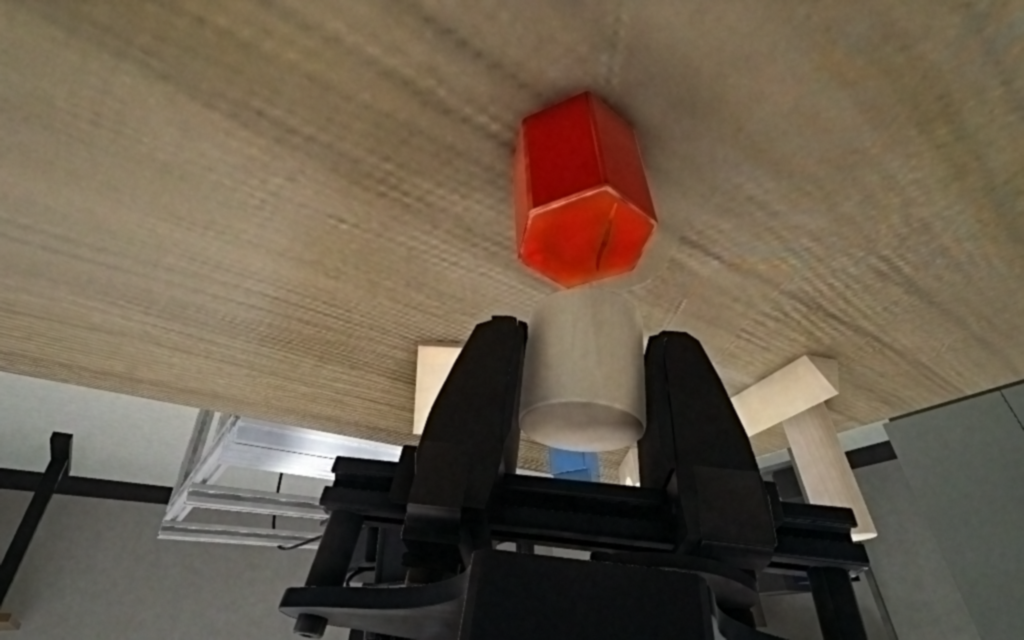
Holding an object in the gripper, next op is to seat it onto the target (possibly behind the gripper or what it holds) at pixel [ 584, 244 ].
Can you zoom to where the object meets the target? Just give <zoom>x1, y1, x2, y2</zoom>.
<zoom>380, 140, 770, 530</zoom>
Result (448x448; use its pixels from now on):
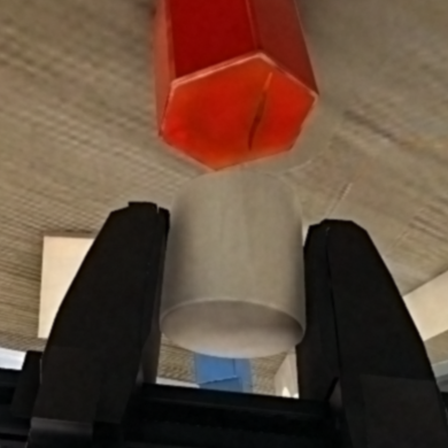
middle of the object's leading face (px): (235, 208)
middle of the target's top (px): (235, 119)
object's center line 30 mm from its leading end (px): (230, 332)
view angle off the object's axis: 55°
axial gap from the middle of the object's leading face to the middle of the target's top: 25.0 mm
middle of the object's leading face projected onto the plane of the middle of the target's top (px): (224, 125)

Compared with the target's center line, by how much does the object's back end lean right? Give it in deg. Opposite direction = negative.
-8

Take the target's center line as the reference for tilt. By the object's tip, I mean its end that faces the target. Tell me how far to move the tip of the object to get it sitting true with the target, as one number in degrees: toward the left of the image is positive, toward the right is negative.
8°

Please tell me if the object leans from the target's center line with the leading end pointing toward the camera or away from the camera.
away

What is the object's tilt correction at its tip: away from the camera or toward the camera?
The tip needs 3° toward the camera.

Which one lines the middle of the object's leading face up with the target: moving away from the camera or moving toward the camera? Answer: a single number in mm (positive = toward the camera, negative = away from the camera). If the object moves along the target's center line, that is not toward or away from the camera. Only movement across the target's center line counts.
+1.5

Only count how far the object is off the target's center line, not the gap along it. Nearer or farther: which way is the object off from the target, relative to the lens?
Farther
